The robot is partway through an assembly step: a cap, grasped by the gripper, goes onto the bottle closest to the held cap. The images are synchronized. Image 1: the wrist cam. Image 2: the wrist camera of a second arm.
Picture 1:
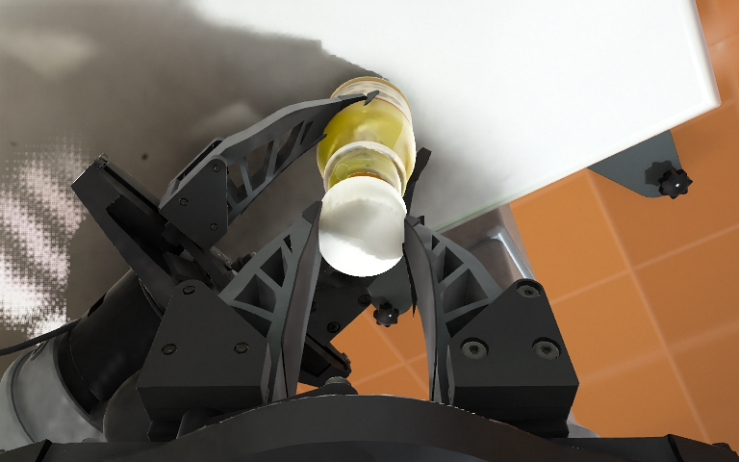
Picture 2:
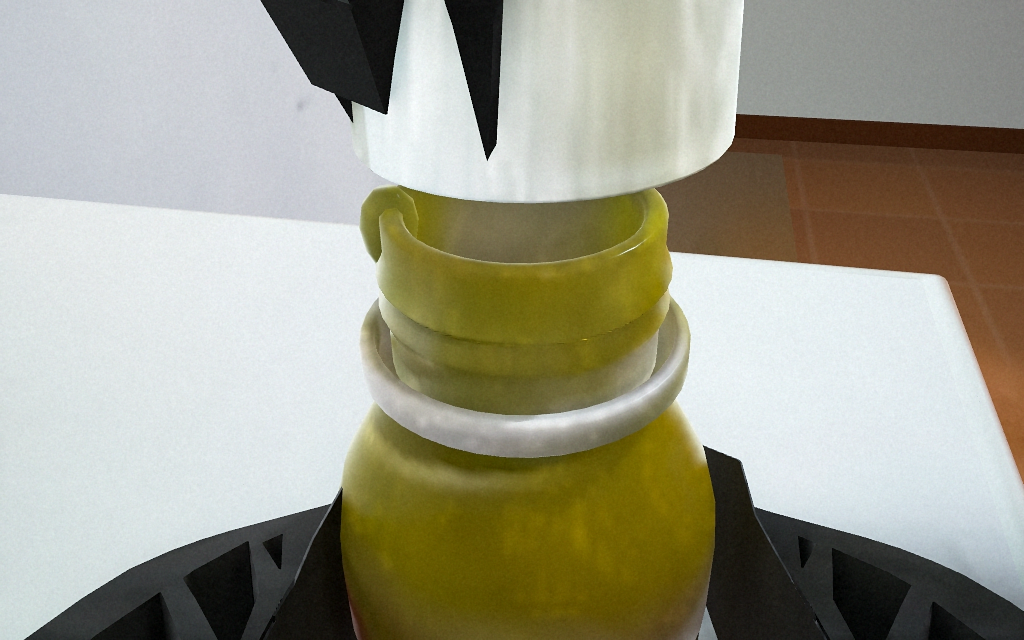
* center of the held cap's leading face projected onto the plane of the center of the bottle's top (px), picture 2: (541, 206)

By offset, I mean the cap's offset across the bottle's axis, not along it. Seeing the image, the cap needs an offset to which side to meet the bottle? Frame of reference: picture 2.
The left
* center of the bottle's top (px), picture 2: (513, 198)
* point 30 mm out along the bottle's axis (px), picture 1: (359, 245)

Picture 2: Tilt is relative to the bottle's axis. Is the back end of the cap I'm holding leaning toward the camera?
No.
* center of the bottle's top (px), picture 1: (362, 198)
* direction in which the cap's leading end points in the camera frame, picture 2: [0.04, 0.87, 0.50]
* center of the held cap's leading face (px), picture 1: (362, 215)
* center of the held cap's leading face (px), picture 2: (541, 132)
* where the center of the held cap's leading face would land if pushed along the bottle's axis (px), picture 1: (363, 206)
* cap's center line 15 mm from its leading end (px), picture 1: (362, 237)

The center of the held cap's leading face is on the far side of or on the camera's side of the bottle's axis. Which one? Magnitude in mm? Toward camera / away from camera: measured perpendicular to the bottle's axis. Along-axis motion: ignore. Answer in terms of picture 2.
camera's side, 1.8 mm
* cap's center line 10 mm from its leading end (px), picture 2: (539, 8)

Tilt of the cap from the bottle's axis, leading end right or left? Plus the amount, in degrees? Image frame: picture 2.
right, 1 degree

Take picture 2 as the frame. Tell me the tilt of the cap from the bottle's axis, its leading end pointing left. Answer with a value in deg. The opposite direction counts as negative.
-1
